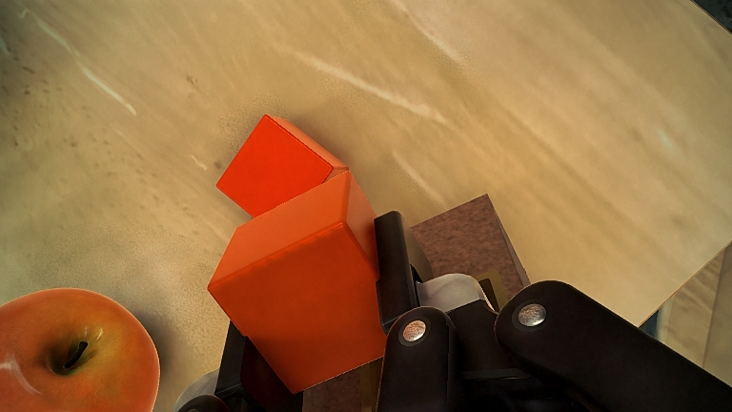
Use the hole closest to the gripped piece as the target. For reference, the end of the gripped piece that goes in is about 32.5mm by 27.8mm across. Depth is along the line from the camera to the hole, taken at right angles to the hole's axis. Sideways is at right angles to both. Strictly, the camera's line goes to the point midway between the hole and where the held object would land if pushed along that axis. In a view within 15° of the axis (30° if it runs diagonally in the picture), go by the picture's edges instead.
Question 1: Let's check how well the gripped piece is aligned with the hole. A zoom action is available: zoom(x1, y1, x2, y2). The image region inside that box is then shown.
zoom(260, 2, 670, 412)
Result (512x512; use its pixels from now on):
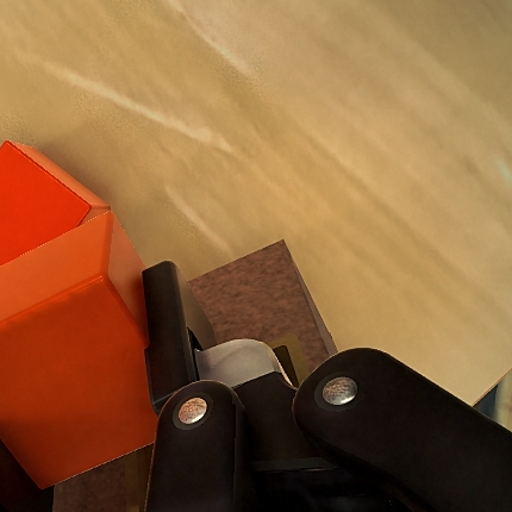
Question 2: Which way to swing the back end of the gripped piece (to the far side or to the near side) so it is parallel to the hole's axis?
near side
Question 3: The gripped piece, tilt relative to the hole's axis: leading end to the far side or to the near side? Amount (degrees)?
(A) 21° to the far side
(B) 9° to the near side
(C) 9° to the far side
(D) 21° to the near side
B
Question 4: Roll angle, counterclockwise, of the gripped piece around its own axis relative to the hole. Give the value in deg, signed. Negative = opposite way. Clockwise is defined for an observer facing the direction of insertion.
1
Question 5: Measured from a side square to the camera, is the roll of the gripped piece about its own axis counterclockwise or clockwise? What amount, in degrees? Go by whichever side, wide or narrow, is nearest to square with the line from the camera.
clockwise, 22°
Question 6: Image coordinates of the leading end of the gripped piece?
(118, 412)
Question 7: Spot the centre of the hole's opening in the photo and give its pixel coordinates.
(217, 429)
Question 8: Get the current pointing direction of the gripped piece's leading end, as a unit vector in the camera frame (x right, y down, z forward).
[0.48, 0.80, 0.36]
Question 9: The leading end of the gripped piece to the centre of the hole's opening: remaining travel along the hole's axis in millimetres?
17.9 mm
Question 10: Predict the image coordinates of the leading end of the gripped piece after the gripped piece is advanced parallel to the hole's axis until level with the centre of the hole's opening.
(160, 467)
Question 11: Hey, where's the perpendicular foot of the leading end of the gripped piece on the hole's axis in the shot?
(179, 372)
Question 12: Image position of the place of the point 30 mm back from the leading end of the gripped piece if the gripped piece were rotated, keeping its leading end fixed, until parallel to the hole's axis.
(35, 302)
